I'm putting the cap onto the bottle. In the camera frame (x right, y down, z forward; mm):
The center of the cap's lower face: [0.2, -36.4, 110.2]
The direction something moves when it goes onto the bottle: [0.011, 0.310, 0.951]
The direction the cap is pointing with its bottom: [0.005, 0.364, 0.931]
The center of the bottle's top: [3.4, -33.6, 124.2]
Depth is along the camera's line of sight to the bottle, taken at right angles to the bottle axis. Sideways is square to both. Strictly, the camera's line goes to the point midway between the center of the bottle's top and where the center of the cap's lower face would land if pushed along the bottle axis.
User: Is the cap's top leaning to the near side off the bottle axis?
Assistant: No
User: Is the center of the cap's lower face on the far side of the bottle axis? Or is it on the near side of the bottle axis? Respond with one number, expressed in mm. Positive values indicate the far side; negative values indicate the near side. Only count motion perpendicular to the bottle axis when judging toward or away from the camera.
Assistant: -2
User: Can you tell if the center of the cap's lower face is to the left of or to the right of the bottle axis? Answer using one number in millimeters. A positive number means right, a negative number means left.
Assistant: -3
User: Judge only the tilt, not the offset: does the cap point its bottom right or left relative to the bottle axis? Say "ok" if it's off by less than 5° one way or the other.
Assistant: ok
